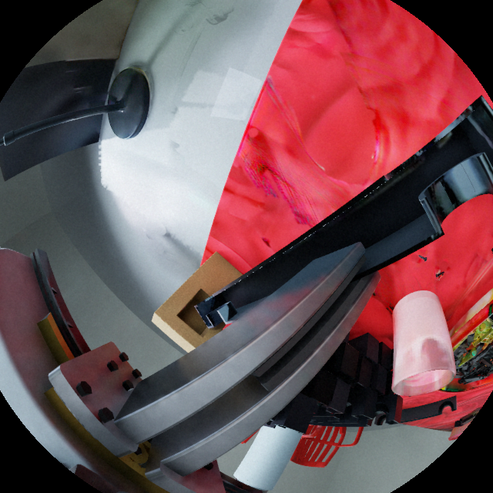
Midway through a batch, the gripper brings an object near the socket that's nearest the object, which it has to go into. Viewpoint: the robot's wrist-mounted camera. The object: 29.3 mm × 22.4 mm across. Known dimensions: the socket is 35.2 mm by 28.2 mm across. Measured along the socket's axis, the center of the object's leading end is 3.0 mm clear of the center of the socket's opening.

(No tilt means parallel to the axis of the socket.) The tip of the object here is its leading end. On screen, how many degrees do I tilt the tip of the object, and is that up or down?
7.0°, down
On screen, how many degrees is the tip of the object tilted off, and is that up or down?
7.0°, up
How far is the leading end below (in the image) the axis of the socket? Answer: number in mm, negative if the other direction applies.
-4
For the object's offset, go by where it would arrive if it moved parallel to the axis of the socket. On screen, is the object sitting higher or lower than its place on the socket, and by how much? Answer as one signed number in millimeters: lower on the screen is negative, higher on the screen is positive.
+4 mm
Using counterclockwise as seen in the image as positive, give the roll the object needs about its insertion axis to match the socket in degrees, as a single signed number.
17.0
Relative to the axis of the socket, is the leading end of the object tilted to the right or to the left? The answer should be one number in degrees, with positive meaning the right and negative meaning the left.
-1.8
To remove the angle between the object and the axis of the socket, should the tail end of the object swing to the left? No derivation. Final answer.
yes
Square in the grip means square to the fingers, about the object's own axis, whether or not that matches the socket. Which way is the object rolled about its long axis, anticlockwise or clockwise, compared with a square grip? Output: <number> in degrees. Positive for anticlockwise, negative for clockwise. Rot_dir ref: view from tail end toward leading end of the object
-5.9
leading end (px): (214, 309)
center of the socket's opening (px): (201, 312)
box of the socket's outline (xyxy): [176, 288, 224, 337]
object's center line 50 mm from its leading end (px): (243, 295)
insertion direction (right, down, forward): [-0.49, 0.55, 0.68]
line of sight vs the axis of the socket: 24.6°
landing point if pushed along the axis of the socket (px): (213, 310)
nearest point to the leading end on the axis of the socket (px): (202, 311)
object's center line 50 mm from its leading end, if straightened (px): (241, 286)
